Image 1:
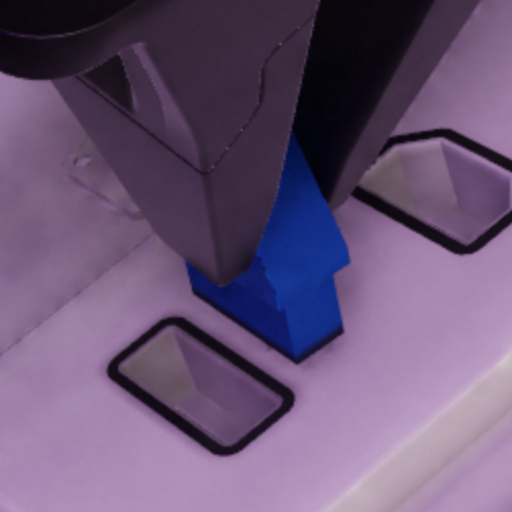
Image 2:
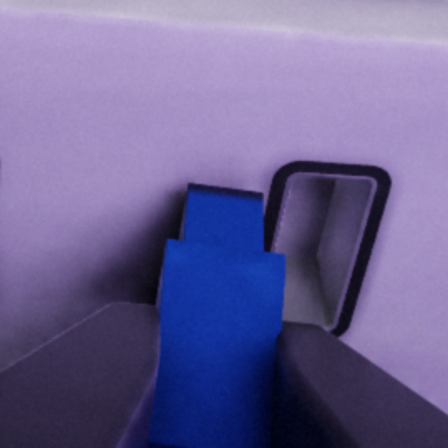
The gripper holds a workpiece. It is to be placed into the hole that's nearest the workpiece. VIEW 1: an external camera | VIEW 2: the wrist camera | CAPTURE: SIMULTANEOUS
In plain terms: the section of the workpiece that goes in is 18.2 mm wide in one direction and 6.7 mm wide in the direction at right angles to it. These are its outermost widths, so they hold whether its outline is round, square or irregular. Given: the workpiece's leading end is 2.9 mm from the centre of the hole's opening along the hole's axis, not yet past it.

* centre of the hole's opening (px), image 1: (198,383)
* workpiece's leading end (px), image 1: (267,312)
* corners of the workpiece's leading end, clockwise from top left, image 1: (192,293), (238,262), (345,332), (297,365)
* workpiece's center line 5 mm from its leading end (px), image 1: (259,277)
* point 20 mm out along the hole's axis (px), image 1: (143,253)
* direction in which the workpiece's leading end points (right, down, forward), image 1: [0.25, 0.72, 0.65]
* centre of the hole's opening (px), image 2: (313,256)
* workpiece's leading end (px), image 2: (210,264)
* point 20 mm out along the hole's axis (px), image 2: (346,421)
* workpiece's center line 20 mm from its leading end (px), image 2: (203,433)
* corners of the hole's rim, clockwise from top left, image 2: (293,175), (373,181), (331,329), (257,326)
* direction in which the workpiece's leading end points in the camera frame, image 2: [0.01, -0.59, 0.81]
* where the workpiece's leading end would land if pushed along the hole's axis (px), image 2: (208,242)
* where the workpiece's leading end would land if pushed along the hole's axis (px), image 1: (274,330)

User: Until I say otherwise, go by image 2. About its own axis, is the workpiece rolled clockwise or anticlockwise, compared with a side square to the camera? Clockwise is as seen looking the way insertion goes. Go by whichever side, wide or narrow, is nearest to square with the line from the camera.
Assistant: clockwise

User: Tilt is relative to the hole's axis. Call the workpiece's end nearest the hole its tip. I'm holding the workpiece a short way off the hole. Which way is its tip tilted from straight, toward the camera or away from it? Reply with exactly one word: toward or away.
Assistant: away

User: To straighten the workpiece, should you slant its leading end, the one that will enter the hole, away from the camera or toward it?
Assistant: toward

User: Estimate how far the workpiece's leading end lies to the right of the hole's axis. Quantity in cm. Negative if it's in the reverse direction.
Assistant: -1.0

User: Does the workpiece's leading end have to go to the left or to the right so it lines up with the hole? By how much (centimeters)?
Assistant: right, 1.0 cm

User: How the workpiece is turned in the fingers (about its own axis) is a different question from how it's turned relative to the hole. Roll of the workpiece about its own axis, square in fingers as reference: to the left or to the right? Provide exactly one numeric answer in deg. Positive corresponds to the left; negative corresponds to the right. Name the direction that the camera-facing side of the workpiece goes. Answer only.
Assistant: -1

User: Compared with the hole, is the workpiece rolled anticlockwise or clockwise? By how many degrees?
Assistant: 0°

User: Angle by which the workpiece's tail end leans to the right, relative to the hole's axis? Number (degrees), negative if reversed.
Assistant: -6

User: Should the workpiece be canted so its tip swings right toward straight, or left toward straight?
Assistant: Left

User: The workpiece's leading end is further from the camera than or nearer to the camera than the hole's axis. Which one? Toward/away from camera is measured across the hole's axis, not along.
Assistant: nearer

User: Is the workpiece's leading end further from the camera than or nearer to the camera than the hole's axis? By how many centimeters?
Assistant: nearer, 0.4 cm

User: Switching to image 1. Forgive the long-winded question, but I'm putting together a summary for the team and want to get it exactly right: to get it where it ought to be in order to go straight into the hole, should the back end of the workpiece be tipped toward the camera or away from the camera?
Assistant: Toward

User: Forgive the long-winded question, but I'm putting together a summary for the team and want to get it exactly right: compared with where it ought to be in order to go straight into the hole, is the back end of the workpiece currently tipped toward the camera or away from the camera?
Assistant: Away
